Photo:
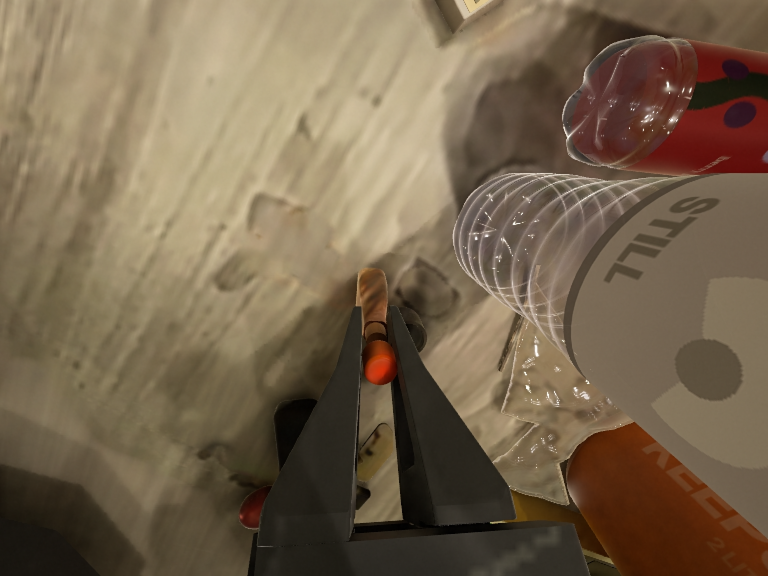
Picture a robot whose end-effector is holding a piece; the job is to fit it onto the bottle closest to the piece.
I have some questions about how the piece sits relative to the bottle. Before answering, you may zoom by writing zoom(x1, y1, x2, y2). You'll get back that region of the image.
zoom(330, 290, 430, 390)
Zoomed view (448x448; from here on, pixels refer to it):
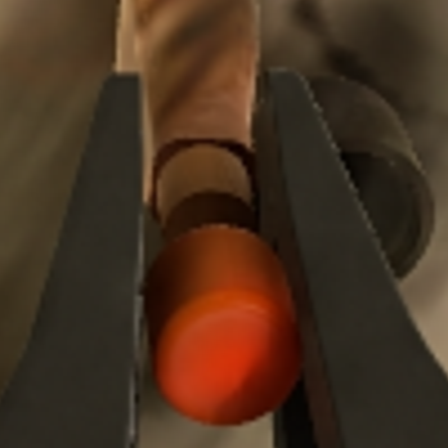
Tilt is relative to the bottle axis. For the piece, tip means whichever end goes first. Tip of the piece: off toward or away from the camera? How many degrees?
Away, 6.4°
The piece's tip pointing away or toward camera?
away
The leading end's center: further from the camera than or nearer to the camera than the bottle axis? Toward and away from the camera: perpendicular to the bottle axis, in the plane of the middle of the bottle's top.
nearer
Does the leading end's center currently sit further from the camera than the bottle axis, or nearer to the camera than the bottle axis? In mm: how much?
nearer, 1.8 mm
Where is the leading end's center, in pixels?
(214, 287)
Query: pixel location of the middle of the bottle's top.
(210, 233)
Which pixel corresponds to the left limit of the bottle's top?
(162, 241)
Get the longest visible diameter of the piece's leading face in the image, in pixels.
146 px
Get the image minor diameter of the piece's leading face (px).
132 px
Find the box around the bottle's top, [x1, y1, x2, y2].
[161, 189, 258, 275]
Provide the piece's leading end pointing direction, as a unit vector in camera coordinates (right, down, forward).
[-0.10, -0.24, 0.96]
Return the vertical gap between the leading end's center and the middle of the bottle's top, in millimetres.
12.1 mm
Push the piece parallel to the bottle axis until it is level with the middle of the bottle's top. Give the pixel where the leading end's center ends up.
(203, 217)
